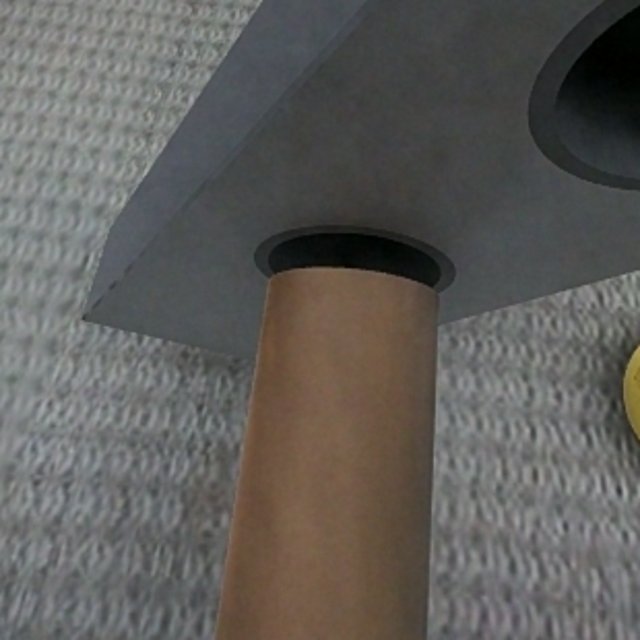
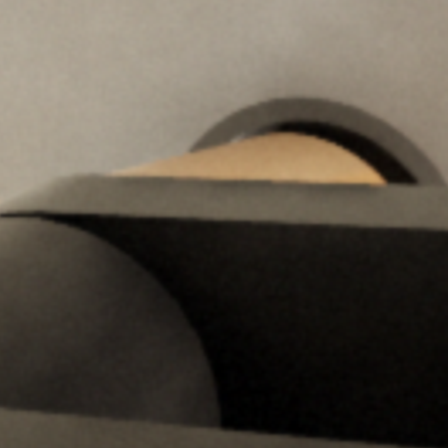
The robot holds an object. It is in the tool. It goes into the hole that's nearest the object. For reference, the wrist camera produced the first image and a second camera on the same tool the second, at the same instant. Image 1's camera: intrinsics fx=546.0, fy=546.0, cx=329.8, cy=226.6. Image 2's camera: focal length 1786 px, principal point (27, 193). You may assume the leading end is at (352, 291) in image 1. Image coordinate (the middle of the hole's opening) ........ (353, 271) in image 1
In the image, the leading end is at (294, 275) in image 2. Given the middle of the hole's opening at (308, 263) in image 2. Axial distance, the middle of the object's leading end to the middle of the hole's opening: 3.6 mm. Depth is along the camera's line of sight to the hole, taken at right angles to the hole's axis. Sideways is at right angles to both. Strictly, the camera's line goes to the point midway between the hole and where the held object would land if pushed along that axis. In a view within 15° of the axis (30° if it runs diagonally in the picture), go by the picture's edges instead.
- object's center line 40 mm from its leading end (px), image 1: (326, 573)
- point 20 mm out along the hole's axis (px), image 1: (342, 394)
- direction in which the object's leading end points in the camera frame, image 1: [0.10, -0.93, 0.34]
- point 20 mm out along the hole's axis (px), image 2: (222, 316)
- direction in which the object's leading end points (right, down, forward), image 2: [0.60, -0.15, 0.78]
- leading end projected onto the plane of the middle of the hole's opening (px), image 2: (308, 266)
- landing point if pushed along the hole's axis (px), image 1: (354, 271)

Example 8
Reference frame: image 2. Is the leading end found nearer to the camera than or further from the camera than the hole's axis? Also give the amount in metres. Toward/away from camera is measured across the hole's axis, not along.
further, 0.0001 m

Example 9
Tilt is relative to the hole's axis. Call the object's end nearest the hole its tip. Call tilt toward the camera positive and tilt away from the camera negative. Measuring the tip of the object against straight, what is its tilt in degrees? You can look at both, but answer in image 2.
+4°

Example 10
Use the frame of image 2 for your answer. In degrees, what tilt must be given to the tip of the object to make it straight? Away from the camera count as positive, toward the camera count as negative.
+4°
